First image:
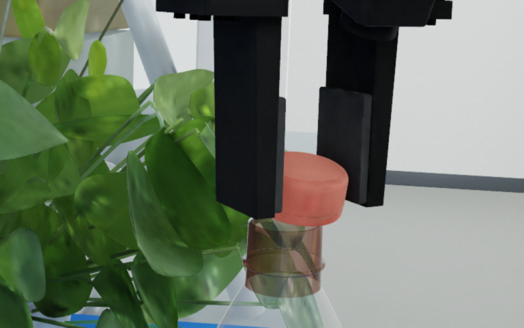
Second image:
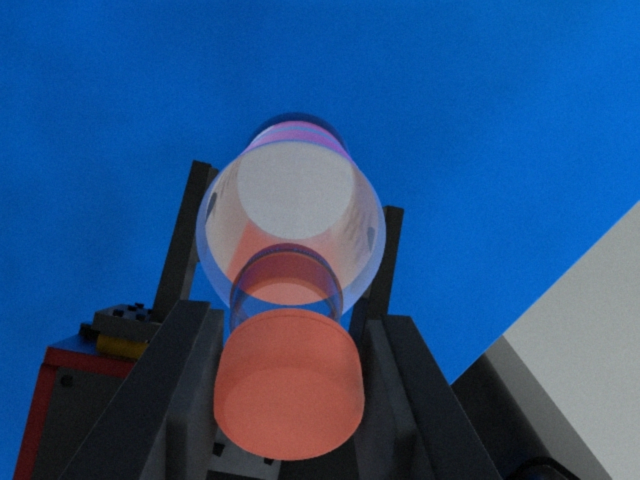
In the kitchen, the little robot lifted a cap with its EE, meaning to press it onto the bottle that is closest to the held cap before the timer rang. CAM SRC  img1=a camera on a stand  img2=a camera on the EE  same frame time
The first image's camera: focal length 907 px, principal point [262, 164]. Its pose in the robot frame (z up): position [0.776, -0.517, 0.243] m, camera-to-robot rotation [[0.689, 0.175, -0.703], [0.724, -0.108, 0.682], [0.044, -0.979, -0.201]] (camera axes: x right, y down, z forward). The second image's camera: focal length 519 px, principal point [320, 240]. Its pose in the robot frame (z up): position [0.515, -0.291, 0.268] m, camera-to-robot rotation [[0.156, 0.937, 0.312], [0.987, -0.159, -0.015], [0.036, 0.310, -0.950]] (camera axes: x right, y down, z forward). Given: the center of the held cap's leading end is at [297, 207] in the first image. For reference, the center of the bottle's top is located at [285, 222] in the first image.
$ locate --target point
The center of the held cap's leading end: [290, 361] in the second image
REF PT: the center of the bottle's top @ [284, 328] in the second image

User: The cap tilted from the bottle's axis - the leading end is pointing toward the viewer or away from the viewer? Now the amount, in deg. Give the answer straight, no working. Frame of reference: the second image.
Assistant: toward, 11 degrees
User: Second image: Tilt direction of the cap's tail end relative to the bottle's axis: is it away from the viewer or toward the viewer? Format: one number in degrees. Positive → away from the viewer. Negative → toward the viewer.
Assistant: +11
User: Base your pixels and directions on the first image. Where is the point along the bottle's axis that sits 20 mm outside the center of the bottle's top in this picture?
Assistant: [288, 164]
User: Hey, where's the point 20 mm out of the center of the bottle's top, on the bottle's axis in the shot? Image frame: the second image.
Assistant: [281, 379]
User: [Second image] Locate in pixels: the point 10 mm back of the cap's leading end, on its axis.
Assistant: [288, 395]
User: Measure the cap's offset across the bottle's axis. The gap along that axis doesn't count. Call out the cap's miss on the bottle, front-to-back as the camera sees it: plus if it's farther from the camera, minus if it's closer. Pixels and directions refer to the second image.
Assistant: +4.5 mm
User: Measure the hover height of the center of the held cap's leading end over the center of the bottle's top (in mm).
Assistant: 6.1 mm
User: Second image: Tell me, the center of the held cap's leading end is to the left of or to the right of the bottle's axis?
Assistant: right
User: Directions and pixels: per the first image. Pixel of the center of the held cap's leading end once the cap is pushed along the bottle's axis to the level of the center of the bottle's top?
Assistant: [296, 225]
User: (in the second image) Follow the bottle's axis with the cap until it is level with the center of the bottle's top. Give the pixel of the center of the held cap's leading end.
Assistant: [291, 346]
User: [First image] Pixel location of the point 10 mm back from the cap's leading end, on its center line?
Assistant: [302, 179]
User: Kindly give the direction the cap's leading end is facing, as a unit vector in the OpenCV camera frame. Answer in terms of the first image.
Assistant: [-0.13, 0.92, 0.37]
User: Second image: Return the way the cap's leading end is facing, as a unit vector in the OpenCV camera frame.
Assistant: [-0.01, -0.49, 0.87]
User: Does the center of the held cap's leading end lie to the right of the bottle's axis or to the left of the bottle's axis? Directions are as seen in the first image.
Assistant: right
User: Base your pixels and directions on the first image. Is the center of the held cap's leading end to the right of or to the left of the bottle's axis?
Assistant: right
